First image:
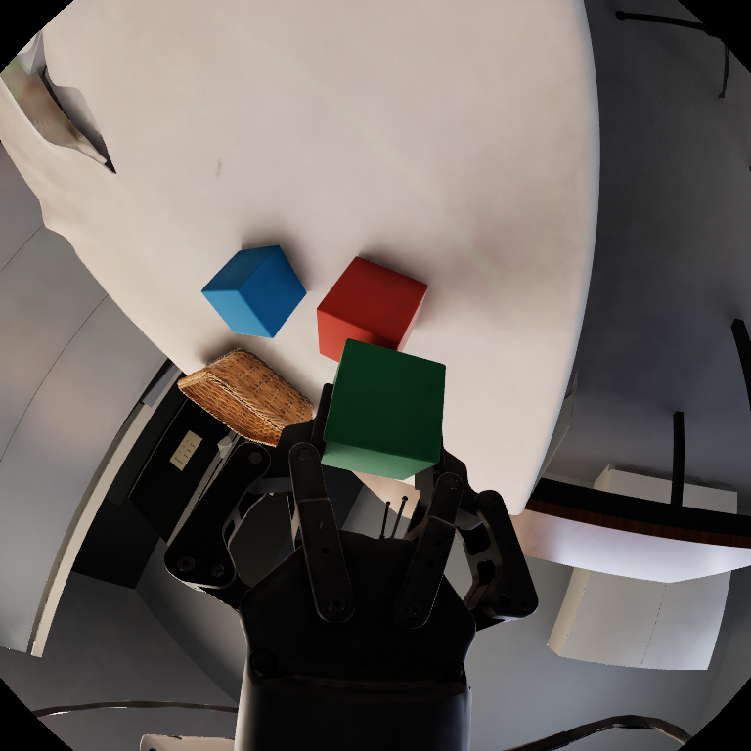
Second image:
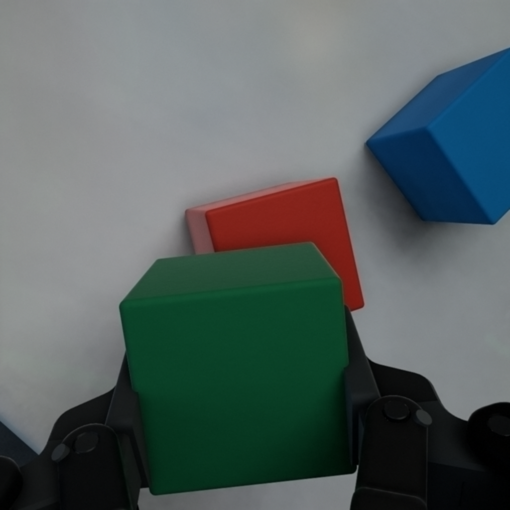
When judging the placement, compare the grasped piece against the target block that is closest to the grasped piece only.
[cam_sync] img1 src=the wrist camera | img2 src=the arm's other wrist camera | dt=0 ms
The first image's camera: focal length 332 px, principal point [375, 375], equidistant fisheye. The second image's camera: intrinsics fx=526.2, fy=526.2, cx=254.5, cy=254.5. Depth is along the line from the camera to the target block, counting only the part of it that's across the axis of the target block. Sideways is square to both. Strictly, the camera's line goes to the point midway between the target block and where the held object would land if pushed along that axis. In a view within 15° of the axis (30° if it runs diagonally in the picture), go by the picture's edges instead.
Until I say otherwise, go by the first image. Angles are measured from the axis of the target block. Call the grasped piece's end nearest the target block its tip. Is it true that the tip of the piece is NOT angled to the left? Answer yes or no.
no

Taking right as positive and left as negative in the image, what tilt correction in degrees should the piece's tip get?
15°

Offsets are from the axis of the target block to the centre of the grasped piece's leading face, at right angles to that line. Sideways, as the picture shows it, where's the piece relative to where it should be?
Too far right

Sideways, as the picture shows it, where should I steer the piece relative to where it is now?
Further left

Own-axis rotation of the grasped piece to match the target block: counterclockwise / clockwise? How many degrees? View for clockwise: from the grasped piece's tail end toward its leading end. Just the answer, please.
7° counterclockwise

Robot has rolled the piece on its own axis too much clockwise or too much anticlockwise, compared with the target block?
clockwise

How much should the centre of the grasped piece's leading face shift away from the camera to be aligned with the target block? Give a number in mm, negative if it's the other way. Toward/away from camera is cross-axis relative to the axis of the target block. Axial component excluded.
16.0

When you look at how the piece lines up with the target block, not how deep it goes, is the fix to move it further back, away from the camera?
Yes
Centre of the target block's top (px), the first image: [353, 350]
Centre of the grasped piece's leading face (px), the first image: [384, 373]
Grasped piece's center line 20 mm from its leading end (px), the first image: [379, 407]
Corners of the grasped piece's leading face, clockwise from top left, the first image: [347, 336], [447, 363], [413, 401], [333, 381]
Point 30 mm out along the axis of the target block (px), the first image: [329, 391]
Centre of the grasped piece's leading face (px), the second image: [243, 323]
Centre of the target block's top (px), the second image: [290, 262]
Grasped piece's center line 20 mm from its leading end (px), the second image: [242, 345]
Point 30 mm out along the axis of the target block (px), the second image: [324, 272]
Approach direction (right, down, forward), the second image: [-0.27, -0.09, 0.96]
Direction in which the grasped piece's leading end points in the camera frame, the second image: [-0.02, -0.19, 0.98]
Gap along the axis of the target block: 11.9 mm
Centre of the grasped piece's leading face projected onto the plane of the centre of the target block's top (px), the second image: [234, 315]
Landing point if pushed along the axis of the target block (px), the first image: [393, 356]

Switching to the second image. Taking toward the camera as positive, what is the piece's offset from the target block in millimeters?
8.7 mm

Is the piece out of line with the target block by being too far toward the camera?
Yes

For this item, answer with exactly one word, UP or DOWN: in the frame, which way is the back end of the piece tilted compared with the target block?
DOWN

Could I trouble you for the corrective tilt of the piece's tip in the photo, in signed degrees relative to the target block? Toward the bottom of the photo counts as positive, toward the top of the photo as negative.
+12°
